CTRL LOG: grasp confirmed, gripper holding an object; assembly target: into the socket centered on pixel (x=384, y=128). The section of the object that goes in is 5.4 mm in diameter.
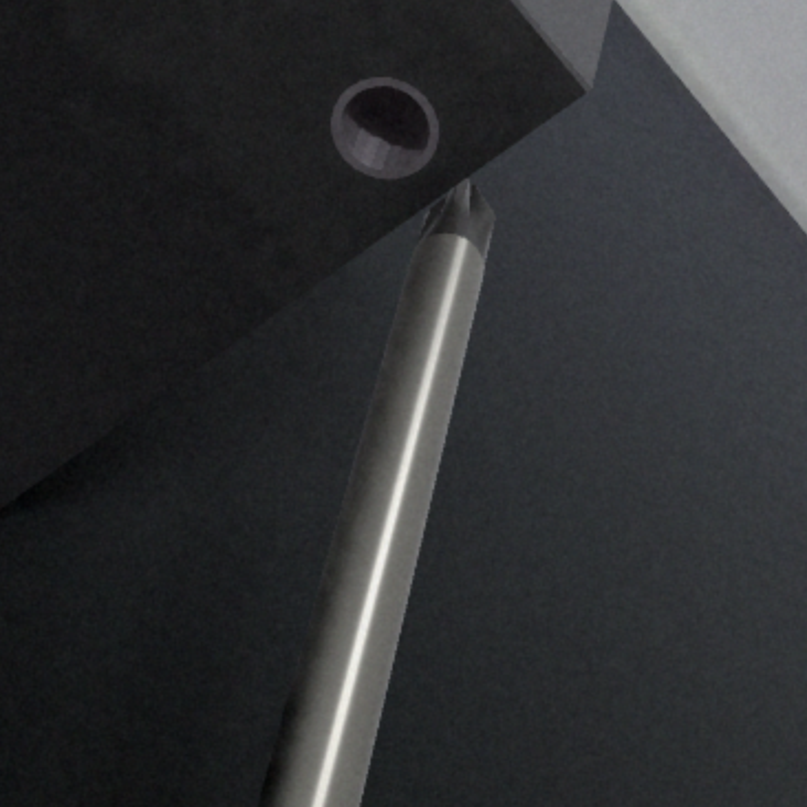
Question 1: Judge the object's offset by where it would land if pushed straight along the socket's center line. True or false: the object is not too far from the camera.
True
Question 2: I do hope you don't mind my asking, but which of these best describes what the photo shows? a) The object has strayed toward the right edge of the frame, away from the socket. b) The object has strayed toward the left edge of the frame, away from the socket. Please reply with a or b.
a
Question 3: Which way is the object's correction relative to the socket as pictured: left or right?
Left
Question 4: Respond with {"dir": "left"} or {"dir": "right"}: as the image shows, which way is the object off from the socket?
{"dir": "right"}
